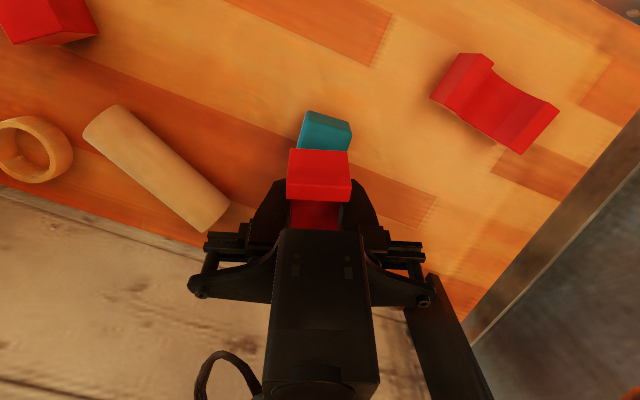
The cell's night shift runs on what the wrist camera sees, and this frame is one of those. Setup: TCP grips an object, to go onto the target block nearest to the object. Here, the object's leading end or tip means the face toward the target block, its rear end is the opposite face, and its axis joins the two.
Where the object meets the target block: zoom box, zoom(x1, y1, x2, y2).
zoom(190, 110, 400, 320)
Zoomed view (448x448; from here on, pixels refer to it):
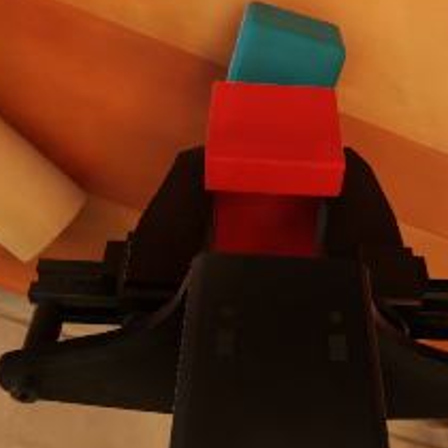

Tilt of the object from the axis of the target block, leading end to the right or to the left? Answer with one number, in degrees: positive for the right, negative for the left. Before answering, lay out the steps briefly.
Leading end at [266, 177]
20 mm back along its center line: [266, 230]
If it were straight, that would be at [266, 211]
The difference has a component of 0.6 px to the right
At about 4.08 px/mm, that's 0.6 / 4.08 = 0.1 mm
Its rear end leans asin(0.1 / 20) = 0° that way
So: 0

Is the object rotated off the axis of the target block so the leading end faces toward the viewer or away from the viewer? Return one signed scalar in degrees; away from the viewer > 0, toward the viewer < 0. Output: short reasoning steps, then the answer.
Leading end at [266, 177]
20 mm back along its center line: [266, 230]
If it were straight, that would be at [266, 211]
The difference has a component of 20.6 px away from the viewer
At about 3.59 px/mm, that's 20.6 / 3.59 = 5.7 mm
Its rear end leans asin(5.7 / 20) = 17° that way, so its leading end points toward the viewer
So: -17

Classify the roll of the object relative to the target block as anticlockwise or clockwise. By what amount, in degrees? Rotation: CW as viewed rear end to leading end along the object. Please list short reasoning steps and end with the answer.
Across its leading end, its midline runs from [212, 174] to [320, 180]
Matched to the target block, that would run from [213, 165] to [318, 188]
So it's rolled about 12° anticlockwise
So: 12 degrees anticlockwise

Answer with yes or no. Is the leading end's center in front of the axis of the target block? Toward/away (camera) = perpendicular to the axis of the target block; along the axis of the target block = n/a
no

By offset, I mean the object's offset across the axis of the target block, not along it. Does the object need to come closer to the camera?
Yes.

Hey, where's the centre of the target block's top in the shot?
[266, 136]

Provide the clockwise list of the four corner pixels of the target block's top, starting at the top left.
[245, 21], [348, 52], [284, 236], [192, 212]

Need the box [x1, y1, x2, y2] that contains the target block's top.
[192, 21, 348, 236]

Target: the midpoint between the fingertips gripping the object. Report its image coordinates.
[267, 171]

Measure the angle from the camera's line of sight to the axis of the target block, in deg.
21

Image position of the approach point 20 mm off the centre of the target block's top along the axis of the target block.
[265, 165]

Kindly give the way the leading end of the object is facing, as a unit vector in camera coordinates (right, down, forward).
[-0.01, -0.68, 0.73]

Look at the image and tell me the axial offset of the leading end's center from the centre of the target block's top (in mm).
14.3

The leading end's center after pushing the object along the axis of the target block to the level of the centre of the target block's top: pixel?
[267, 156]
